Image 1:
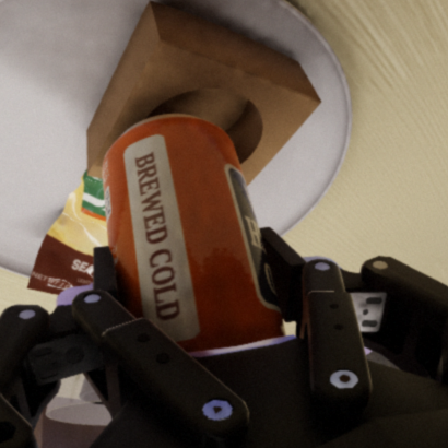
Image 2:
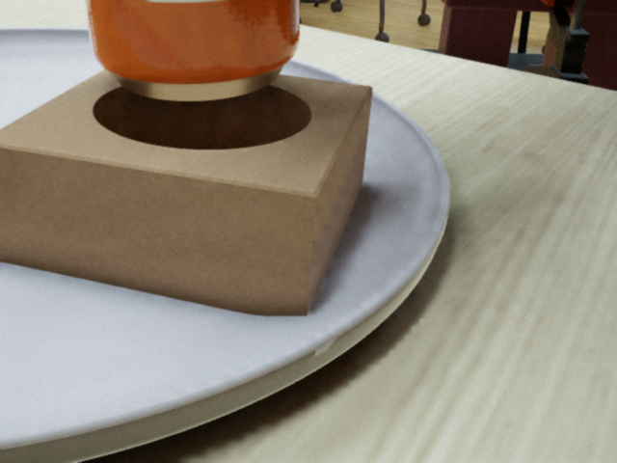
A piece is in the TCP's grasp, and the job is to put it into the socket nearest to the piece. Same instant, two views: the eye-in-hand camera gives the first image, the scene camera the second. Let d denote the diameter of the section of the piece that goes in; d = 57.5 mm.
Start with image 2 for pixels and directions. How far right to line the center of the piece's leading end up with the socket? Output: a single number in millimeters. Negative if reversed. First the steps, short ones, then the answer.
Leading end at (199, 72), socket at (204, 108)
Gap along the axis ≈ 4.8 mm
Pushed straight in, it lands at (199, 88)
Its miss has a component of 5.1 px left
Scale that way ≈ 3.61 px/mm
Offset = 5.1 / 3.61 = 1.4 mm
So: 1.4
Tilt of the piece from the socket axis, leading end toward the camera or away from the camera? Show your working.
Leading end at (199, 72)
10 mm back along its center line: (196, 38)
If it were straight, that would be at (199, 37)
The difference has a component of 0.4 px toward the camera
At about 0.91 px/mm, that's 0.4 / 0.91 = 0.4 mm
Its tail end leans asin(0.4 / 10) = 2° that way, so its leading end points away from the camera
So: Away
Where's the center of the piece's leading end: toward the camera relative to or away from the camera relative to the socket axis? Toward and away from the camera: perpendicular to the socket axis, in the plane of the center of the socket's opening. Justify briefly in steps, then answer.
Image 2: leading end at (199, 72), socket at (204, 108)
Image 1: leading end at (165, 149), socket at (200, 139)
Let g be the gap along the axis, d the offset away from image 2's camera, and s the offset to the right in image 2
s ≈ -1.4 mm
In image 2 it looks 10.0 mm out along the axis: 0.94 g + 0.33 d = 10.0
In image 1 it looks -16.0 mm across the axis (right is positive): -0.94 d + 0.34 s = -16.0
Solving: g = 4.8 mm, d = 16.5 mm
So: Away
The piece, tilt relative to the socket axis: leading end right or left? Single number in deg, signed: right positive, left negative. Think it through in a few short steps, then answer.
Leading end at (199, 72)
10 mm back along its center line: (196, 38)
If it were straight, that would be at (199, 37)
The difference has a component of 2.3 px left
At about 3.62 px/mm, that's 2.3 / 3.62 = 0.6 mm
Its tail end leans asin(0.6 / 10) = 3° that way, so its leading end points right
So: 3
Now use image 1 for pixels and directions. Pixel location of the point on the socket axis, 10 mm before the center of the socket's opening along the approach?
(205, 155)
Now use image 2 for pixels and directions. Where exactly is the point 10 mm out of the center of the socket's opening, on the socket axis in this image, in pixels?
(204, 72)
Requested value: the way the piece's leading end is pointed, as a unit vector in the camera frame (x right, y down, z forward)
[-0.01, 0.85, 0.52]
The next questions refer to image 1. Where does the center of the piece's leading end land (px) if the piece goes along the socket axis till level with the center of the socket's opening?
(164, 141)
